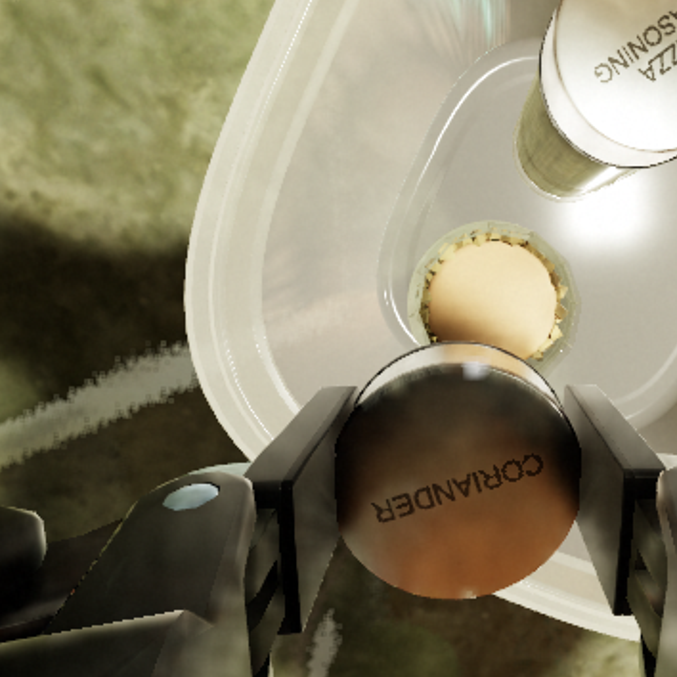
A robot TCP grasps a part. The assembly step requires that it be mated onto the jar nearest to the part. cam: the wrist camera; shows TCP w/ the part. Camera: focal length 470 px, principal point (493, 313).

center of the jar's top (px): (495, 310)
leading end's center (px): (458, 449)
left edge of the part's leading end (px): (343, 452)
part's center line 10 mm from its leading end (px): (458, 473)
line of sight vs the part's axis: 25°
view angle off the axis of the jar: 7°
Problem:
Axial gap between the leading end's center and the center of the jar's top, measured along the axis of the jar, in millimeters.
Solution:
Hard to tell when looking along the axis: about 5 to 17 mm. A side view would settle it.
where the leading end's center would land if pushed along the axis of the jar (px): (458, 432)
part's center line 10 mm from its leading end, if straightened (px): (457, 471)
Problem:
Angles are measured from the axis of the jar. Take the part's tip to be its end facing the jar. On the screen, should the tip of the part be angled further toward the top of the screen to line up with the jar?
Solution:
No
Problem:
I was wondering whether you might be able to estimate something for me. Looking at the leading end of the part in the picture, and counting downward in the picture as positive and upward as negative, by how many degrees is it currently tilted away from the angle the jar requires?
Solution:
-3°
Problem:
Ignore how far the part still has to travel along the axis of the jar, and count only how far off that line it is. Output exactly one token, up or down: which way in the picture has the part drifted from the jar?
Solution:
down
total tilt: 3°
